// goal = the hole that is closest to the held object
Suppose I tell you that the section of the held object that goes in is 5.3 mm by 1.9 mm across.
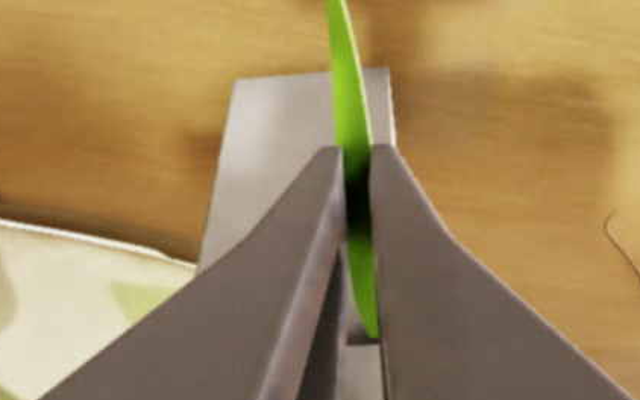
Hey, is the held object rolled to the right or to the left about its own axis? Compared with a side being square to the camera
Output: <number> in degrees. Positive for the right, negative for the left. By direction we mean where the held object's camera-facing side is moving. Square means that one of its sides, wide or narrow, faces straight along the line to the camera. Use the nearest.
-15
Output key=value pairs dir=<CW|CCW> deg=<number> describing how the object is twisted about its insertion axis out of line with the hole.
dir=CW deg=10
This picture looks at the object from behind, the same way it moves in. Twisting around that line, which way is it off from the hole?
Clockwise.
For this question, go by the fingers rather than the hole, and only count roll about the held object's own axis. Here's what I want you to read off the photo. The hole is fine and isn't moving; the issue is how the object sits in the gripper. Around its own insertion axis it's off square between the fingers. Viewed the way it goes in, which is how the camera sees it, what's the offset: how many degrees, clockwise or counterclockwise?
9 degrees clockwise
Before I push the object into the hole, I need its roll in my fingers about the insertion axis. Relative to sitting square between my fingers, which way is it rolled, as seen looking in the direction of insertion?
Clockwise
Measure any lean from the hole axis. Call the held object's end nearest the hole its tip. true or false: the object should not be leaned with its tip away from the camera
false
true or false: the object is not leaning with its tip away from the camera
true
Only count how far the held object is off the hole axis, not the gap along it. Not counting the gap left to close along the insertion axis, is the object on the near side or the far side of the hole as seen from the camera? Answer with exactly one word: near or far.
near
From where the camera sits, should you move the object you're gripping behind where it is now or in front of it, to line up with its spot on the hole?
Behind
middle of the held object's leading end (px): [376, 333]
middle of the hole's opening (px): [360, 334]
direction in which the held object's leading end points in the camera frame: [0.12, 0.90, 0.42]
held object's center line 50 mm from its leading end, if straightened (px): [339, 94]
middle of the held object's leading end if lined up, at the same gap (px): [358, 324]
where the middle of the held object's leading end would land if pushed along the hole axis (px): [377, 342]
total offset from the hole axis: 3.4 mm
